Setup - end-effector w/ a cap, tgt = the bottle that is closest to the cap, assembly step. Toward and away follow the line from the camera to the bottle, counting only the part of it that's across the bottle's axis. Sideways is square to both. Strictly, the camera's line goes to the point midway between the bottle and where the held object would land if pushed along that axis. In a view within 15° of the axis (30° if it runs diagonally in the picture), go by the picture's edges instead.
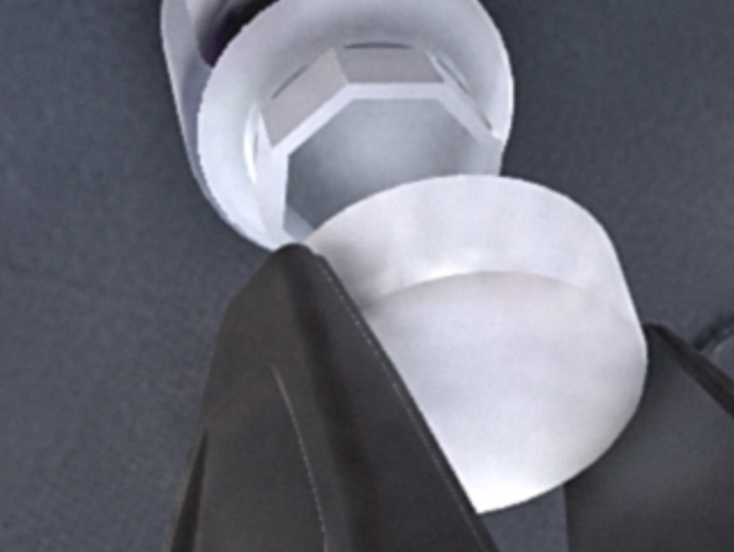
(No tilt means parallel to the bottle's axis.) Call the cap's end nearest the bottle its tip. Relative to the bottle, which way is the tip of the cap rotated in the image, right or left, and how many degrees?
Right, 9 degrees
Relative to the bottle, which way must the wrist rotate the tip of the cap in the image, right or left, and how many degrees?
Left, 9 degrees
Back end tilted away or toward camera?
away
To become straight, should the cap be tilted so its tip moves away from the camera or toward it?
It should be tilted so its tip moves away from the camera.
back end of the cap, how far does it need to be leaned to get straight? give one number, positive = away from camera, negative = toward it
-10°
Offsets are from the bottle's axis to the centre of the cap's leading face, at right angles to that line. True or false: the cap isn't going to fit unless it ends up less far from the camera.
False
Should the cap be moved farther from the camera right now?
Yes
